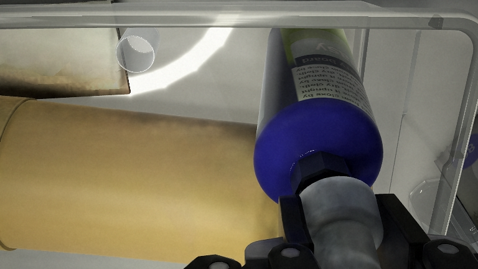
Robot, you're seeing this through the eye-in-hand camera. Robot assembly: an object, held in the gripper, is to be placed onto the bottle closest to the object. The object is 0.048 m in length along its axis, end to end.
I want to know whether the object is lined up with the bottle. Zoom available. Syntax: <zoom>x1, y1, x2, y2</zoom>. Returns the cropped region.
<zoom>240, 109, 400, 269</zoom>
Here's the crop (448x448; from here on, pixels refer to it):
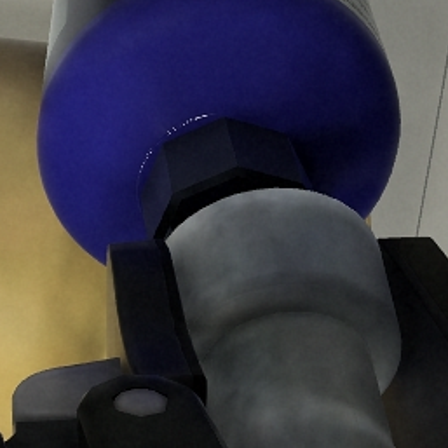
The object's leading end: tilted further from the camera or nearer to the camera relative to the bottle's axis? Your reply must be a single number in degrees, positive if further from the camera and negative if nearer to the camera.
-6
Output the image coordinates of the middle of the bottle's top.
(238, 241)
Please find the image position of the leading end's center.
(264, 273)
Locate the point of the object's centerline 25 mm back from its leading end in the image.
(305, 435)
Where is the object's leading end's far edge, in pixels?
(284, 349)
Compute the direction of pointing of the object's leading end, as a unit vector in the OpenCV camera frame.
[-0.02, -0.57, 0.82]
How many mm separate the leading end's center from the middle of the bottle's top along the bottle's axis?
7.3 mm
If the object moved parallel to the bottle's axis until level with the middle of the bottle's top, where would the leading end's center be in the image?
(255, 238)
